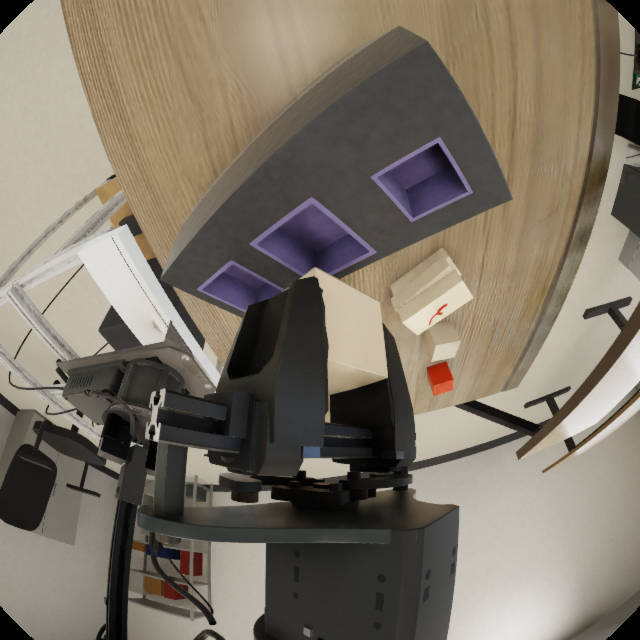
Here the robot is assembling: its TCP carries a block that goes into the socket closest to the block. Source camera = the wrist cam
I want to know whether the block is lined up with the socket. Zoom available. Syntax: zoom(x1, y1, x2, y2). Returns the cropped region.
zoom(240, 90, 480, 330)
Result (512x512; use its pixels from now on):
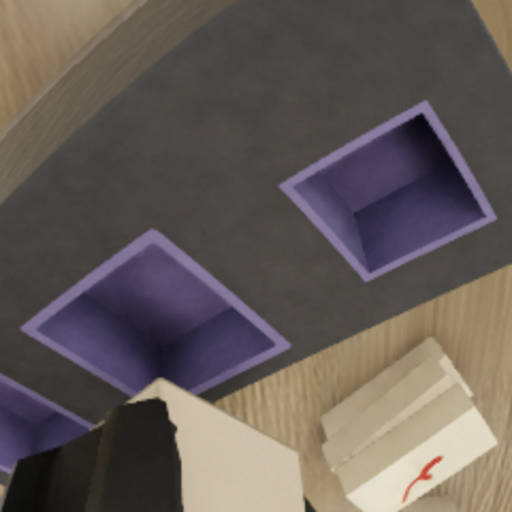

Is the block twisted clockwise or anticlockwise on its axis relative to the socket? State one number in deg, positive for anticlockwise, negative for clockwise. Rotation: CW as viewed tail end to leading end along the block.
6

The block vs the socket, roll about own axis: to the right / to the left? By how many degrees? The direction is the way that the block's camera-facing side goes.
6 deg left

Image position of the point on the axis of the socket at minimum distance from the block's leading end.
(147, 451)

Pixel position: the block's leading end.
(175, 451)

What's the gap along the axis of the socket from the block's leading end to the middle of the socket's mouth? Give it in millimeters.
26 mm

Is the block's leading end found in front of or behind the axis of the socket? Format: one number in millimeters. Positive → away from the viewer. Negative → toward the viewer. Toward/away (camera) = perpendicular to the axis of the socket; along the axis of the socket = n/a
0

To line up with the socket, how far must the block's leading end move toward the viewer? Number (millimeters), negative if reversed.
0

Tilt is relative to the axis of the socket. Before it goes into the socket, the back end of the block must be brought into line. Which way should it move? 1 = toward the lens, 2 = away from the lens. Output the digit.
2

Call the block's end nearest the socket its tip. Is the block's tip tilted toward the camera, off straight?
No.
